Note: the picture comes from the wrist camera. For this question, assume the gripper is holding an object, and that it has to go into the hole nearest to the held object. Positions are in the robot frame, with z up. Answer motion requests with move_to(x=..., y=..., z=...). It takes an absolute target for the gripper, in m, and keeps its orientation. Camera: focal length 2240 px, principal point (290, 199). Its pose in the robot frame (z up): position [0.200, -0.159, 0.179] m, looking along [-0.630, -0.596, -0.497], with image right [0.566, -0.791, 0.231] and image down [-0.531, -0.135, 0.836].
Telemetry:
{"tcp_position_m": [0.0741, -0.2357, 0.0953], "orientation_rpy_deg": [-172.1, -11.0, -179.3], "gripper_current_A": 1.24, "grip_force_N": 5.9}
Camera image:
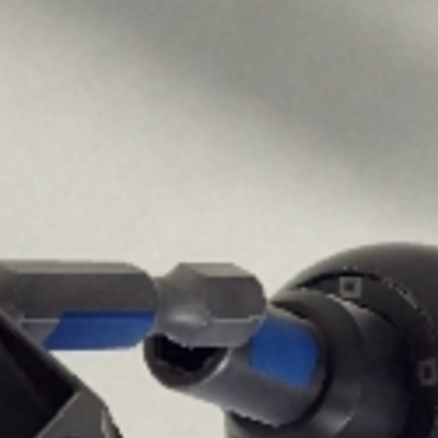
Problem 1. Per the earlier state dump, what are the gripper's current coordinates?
[0.0741, -0.2357, 0.0953]
